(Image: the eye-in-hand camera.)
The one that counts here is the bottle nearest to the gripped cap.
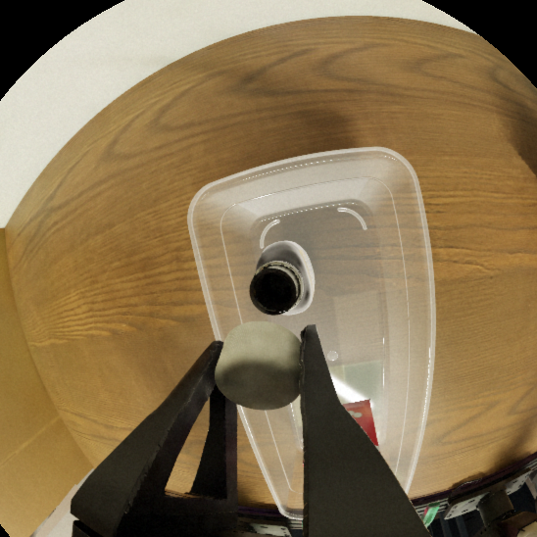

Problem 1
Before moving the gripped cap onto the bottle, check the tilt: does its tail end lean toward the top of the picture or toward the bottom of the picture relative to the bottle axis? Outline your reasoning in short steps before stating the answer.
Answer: Leading end at (263, 353)
10 mm back along its center line: (259, 373)
If it were straight, that would be at (256, 366)
The difference has a component of 7.6 px toward the bottom of the picture
At about 2.58 px/mm, that's 7.6 / 2.58 = 2.9 mm
Its tail end leans asin(2.9 / 10) = 17° that way, so its leading end points toward the top of the picture
Final answer: Down
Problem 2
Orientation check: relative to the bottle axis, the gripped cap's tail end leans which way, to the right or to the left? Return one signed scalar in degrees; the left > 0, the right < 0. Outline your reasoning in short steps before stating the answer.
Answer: Leading end at (263, 353)
10 mm back along its center line: (259, 373)
If it were straight, that would be at (256, 366)
The difference has a component of 2.7 px to the right
At about 2.94 px/mm, that's 2.7 / 2.94 = 0.9 mm
Its tail end leans asin(0.9 / 10) = 5° that way, so its leading end points to the left
Final answer: -5
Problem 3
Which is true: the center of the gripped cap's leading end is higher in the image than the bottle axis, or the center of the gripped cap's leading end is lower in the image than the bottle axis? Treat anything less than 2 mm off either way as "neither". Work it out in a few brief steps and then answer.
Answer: Leading end at (263, 353), bottle at (272, 292)
Gap along the axis ≈ 38.6 mm
Pushed straight on, it lands at (280, 321)
Its miss has a component of 28.3 px toward the bottom of the picture
Scale that way ≈ 1.91 px/mm
Offset = 28.3 / 1.91 = 14.8 mm
Final answer: Lower
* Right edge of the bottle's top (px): (296, 293)
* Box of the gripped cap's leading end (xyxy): [223, 320, 303, 379]
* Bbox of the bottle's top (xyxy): [248, 268, 296, 315]
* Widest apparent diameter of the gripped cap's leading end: 81 px
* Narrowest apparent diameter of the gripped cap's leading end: 58 px
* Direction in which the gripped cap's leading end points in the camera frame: [0.09, -0.55, 0.83]
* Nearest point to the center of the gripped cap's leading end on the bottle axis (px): (250, 314)
